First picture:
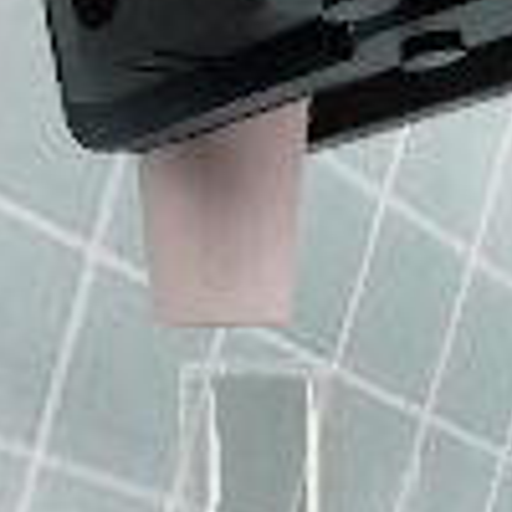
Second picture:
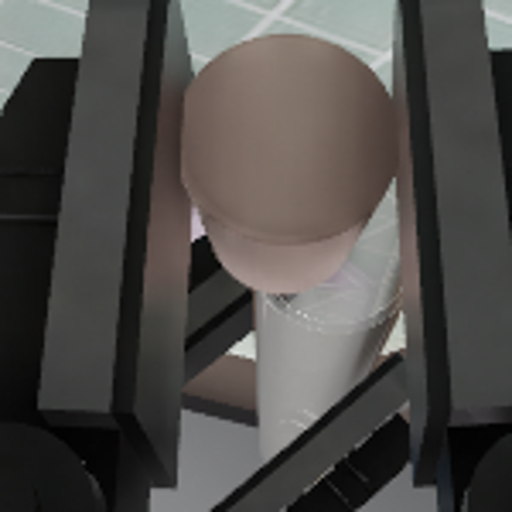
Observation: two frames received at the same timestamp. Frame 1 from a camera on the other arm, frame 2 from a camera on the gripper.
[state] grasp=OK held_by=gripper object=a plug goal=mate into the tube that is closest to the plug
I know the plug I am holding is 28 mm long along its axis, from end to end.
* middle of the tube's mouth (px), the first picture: (262, 364)
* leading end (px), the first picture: (220, 324)
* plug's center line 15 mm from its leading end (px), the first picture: (220, 181)
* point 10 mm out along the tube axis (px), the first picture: (262, 274)
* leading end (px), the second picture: (281, 225)
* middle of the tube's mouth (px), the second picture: (336, 245)
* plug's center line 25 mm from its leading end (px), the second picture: (286, 143)
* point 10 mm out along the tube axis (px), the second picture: (341, 219)
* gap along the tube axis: 4 mm
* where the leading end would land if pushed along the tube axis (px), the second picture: (281, 237)
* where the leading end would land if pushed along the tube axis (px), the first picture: (221, 365)
